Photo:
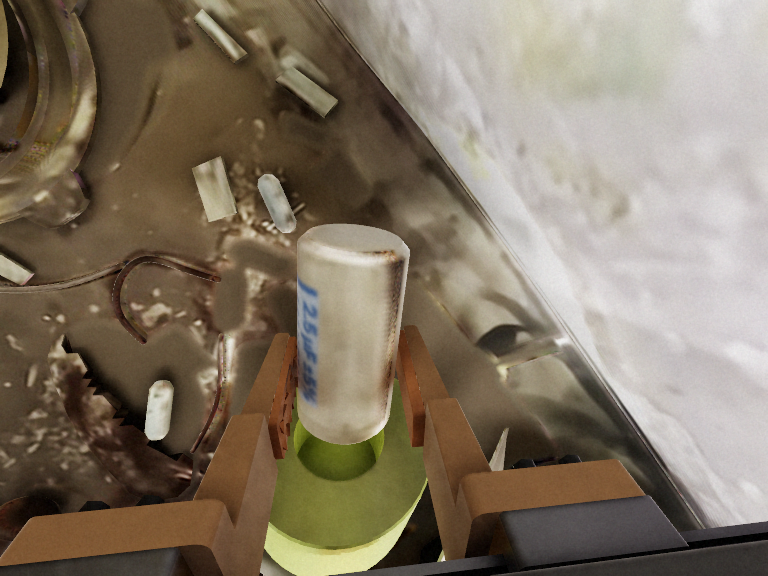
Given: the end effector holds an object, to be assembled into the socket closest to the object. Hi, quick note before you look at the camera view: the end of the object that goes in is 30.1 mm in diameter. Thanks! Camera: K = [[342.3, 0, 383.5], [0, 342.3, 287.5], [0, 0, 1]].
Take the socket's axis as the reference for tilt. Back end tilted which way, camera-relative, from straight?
Away from the camera.
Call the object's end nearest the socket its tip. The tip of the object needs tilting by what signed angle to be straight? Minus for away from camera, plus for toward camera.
-15°
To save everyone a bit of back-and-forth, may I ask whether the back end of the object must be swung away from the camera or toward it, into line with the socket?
Toward
